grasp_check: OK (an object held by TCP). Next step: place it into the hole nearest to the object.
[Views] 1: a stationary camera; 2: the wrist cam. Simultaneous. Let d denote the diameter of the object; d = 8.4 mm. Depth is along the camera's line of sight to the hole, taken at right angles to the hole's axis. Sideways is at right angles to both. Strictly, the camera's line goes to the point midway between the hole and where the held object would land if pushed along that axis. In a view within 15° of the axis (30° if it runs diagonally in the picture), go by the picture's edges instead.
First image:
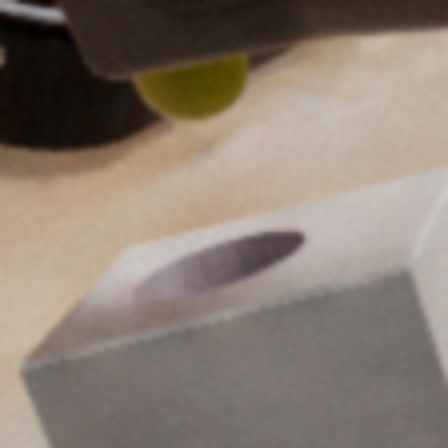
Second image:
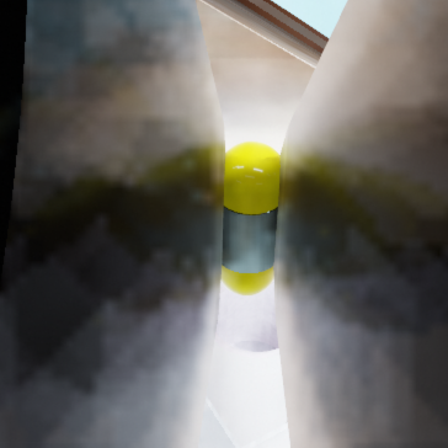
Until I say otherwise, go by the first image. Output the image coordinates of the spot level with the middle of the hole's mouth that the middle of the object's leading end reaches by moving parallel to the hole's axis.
(266, 272)

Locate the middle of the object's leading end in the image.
(210, 117)

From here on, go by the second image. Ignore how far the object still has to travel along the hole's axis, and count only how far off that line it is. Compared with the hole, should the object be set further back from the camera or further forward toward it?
Further back

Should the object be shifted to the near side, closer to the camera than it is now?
No

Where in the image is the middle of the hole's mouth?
(256, 315)

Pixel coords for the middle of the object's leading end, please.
(246, 286)

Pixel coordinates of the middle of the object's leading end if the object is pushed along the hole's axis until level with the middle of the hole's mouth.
(240, 355)

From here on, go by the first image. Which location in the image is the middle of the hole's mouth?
(220, 264)

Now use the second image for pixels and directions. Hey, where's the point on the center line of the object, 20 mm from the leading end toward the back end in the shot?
(252, 160)

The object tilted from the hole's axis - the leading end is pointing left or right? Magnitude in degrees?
right, 1°

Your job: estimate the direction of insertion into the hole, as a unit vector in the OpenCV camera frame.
[-0.09, 0.85, 0.52]

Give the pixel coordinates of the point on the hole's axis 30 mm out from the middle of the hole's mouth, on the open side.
(272, 147)

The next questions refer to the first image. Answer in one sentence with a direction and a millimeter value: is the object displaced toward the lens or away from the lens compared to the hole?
It is displaced 7.0 mm toward the lens.

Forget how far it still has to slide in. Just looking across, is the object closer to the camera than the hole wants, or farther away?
closer
